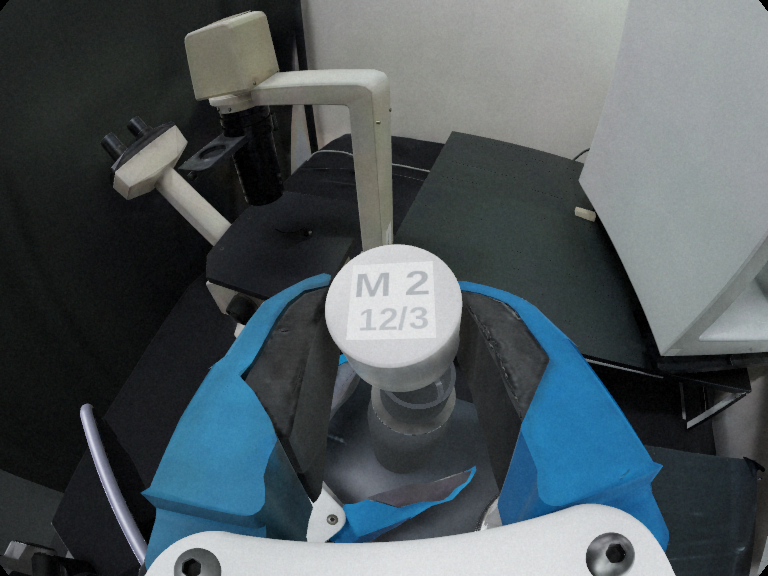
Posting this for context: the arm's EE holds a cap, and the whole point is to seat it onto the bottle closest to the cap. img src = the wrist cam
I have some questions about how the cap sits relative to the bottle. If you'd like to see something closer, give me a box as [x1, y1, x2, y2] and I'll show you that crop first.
[270, 190, 510, 430]
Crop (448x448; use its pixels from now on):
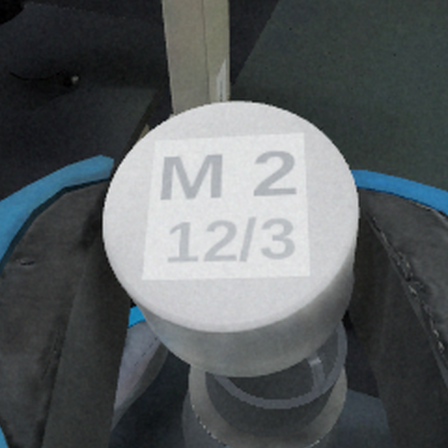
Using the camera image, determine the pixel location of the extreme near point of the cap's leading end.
x=231, y=376
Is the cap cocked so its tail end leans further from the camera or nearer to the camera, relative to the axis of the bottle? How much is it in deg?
11° nearer
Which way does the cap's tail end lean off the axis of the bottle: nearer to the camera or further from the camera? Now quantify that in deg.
11° nearer
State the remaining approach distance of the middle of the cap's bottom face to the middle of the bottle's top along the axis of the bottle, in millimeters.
36.5 mm
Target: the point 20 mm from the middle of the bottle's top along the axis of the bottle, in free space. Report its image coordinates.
x=283, y=302
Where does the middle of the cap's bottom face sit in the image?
x=244, y=269
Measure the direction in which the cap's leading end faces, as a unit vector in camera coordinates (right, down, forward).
[0.15, 0.50, 0.86]
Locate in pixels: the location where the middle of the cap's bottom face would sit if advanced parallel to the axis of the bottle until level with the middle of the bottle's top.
x=239, y=349
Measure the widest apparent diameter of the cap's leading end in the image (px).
217
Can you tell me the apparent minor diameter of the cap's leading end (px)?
199
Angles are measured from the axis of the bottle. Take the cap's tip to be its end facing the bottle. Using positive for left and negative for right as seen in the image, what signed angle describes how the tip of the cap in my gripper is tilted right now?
-6°
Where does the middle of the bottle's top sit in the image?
x=276, y=341
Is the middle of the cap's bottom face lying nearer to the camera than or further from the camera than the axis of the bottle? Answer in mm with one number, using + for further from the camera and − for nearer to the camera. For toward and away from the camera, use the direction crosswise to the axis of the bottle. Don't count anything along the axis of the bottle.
-3.3
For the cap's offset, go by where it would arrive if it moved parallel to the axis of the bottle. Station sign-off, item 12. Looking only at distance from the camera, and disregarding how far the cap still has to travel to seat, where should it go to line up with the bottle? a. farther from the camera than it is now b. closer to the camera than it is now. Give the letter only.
a
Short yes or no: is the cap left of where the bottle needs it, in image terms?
Yes
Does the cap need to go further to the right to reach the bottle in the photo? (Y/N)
Y
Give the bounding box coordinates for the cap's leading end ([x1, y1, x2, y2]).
[138, 176, 353, 376]
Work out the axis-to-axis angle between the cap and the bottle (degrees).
13
